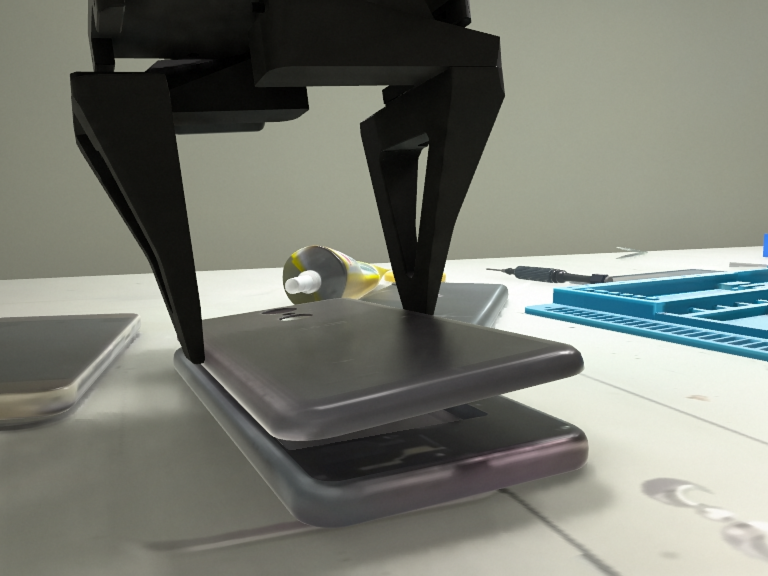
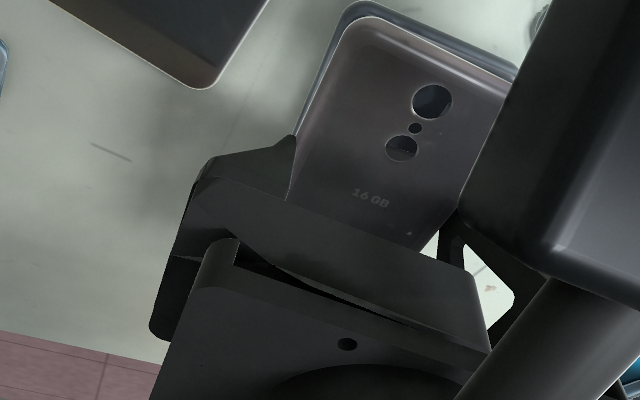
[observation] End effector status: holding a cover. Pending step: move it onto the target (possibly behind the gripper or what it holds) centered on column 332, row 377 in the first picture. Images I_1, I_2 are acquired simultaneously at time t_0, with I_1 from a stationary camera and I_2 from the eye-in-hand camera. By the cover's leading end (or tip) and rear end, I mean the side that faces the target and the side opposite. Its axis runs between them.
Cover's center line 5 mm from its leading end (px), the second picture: (357, 212)
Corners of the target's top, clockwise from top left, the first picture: (171, 345), (343, 328), (602, 431), (306, 496)
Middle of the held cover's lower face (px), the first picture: (331, 348)
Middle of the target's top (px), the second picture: (359, 188)
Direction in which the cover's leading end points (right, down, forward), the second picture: [0.10, -0.64, 0.76]
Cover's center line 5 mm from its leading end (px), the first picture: (329, 331)
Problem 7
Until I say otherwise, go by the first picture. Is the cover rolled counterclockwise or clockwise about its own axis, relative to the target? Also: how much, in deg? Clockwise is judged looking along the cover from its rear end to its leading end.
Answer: Clockwise, 2 degrees
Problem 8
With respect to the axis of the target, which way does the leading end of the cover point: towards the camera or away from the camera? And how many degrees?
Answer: 0 degrees
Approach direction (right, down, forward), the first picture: [0.01, 0.99, 0.12]
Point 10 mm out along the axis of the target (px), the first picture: (332, 344)
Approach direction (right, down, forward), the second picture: [0.04, -0.69, 0.72]
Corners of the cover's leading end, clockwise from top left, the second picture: (355, 5), (546, 96), (359, 321), (230, 277)
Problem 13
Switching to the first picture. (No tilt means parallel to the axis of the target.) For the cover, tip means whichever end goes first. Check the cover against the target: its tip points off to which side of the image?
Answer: Right
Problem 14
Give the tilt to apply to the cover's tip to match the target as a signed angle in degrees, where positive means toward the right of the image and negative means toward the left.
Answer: -5°
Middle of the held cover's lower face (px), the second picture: (357, 204)
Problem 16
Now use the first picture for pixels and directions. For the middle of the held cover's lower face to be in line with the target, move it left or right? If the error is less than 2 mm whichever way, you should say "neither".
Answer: neither
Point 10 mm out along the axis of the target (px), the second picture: (359, 205)
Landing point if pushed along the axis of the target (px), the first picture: (332, 378)
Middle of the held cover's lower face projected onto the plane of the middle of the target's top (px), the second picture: (357, 189)
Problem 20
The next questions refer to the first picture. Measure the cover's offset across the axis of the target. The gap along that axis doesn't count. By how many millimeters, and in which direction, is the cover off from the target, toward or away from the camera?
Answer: 1 mm toward the camera
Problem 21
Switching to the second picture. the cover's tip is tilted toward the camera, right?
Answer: no
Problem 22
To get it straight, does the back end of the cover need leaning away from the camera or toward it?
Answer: Away from the camera
